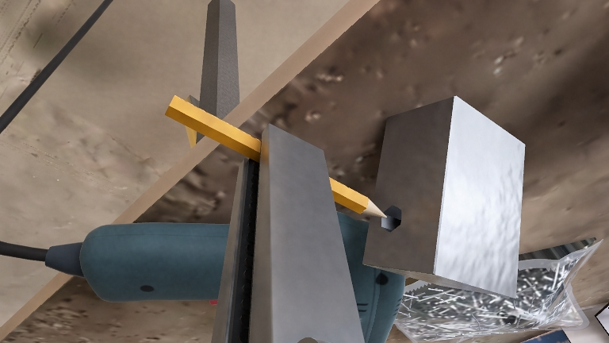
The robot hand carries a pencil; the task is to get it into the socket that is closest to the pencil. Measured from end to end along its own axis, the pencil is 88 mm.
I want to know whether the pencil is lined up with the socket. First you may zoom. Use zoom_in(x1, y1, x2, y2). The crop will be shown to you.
zoom_in(330, 190, 430, 290)
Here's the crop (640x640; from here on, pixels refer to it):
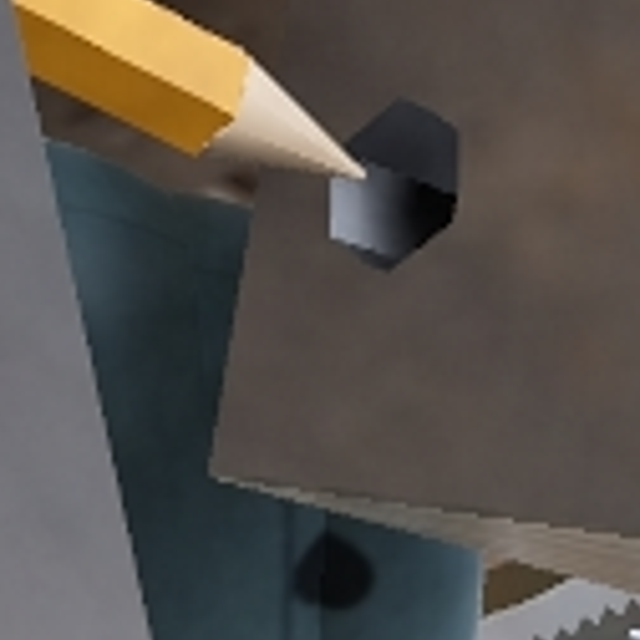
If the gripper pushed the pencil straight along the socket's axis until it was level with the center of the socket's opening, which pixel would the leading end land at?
x=409, y=194
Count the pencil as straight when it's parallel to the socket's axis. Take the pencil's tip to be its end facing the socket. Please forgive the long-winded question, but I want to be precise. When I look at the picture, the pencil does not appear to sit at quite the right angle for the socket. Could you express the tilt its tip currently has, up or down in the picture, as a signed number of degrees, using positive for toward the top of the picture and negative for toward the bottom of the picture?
-5.6°
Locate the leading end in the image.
x=361, y=176
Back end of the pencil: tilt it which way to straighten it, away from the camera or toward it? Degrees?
Toward the camera, 8.8°
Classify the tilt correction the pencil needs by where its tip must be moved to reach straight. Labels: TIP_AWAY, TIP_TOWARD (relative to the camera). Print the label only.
TIP_AWAY
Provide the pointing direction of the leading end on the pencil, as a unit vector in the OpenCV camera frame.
[0.83, 0.43, 0.35]
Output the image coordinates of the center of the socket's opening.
x=393, y=184
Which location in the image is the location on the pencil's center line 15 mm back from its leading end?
x=168, y=76
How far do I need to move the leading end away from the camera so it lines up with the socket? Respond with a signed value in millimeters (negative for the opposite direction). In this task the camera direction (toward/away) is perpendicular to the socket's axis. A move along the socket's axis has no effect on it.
1.6
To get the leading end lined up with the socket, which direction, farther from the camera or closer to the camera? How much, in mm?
1.6 mm farther
